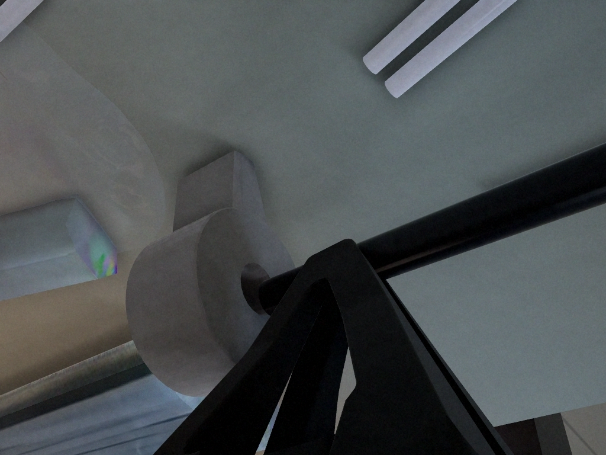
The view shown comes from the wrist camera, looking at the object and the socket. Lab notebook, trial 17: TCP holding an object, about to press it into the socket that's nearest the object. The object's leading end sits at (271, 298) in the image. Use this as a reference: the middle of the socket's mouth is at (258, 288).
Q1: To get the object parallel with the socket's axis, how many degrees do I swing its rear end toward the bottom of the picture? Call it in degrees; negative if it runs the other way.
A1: 1

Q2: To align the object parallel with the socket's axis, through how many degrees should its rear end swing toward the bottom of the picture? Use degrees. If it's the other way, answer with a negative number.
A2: 1

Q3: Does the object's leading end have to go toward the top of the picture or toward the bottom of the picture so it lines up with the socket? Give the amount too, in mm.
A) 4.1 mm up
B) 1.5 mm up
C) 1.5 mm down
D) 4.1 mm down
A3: A

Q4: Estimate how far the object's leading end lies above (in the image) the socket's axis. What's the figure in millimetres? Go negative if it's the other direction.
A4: -4.1

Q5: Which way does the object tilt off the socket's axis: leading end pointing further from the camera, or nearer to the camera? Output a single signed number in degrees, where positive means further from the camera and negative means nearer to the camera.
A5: 4

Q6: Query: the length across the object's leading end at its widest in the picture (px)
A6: 39 px

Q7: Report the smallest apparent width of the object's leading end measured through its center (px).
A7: 23 px

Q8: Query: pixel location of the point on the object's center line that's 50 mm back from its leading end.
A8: (426, 240)

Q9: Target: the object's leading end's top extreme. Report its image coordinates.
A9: (265, 280)

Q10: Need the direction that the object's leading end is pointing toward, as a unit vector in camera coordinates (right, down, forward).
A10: [-0.78, 0.36, 0.51]

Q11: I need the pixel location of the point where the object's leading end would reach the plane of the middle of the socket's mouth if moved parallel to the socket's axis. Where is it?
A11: (263, 301)

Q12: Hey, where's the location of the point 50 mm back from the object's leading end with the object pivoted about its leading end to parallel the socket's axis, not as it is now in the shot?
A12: (431, 242)

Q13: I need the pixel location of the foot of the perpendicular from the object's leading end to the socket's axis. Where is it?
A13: (266, 285)
